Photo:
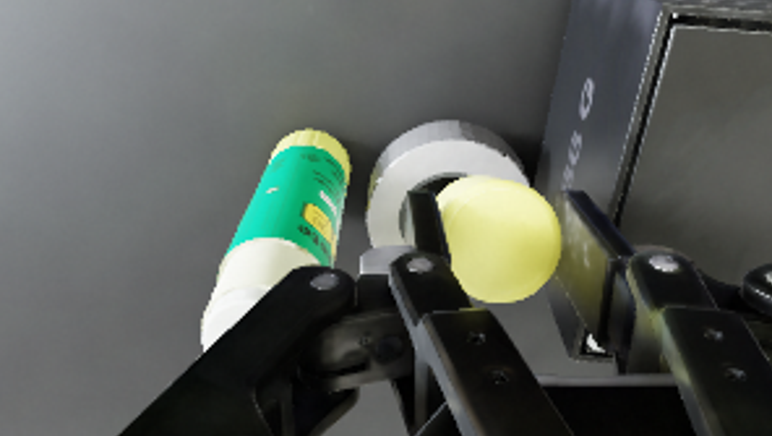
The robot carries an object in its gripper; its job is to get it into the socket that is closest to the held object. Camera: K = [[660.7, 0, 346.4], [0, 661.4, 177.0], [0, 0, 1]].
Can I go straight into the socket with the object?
No. Tilt the object's rear end 7 degrees left and 20 degrees away from the camera, pivoting on its leading end. Move the object 8 mm left and 16 mm away from the camera. Then push it straight in.
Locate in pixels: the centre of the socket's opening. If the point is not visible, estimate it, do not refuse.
[451, 220]
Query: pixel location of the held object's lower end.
[480, 228]
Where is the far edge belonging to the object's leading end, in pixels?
[492, 280]
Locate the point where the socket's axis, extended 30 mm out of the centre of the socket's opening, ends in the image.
[458, 263]
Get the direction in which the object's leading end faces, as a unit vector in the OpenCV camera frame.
[0.03, -0.04, 1.00]
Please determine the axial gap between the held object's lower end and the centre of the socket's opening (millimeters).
40
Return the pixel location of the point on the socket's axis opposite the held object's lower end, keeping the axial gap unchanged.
[461, 280]
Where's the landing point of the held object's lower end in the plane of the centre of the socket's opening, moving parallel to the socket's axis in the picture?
[466, 174]
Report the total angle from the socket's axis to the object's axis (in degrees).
21
